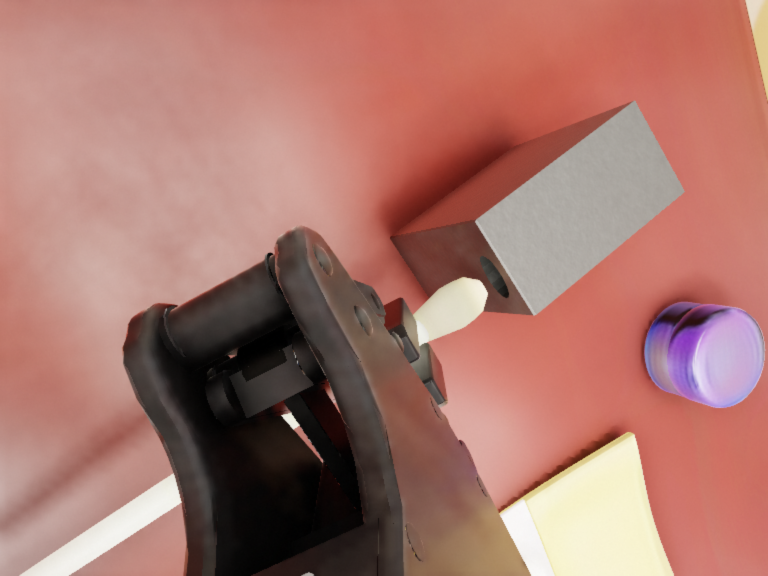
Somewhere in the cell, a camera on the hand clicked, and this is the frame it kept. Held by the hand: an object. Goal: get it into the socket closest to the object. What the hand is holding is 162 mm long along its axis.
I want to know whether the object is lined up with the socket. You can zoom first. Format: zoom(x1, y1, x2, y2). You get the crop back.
zoom(420, 250, 530, 360)
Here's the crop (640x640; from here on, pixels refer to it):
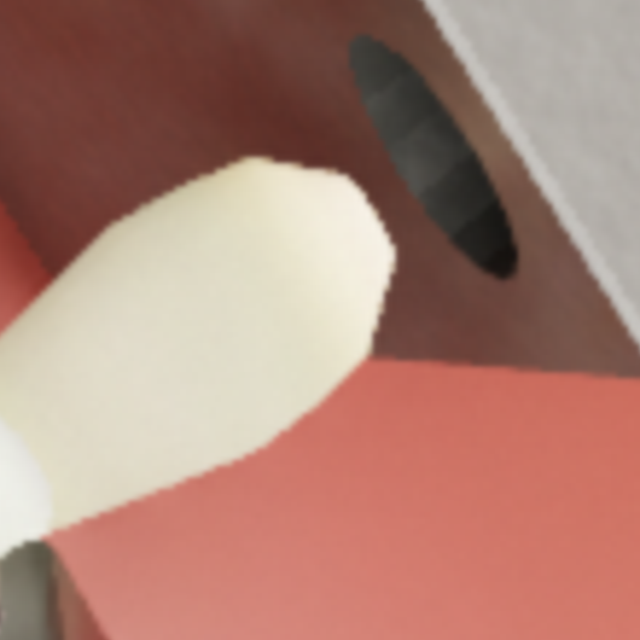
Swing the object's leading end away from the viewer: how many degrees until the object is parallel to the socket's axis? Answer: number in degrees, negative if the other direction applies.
9.2
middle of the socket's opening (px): (433, 158)
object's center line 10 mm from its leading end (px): (163, 351)
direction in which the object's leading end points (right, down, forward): [0.84, -0.54, 0.10]
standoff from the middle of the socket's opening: 4 mm
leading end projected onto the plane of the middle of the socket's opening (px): (436, 163)
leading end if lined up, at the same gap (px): (365, 211)
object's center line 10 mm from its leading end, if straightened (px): (183, 363)
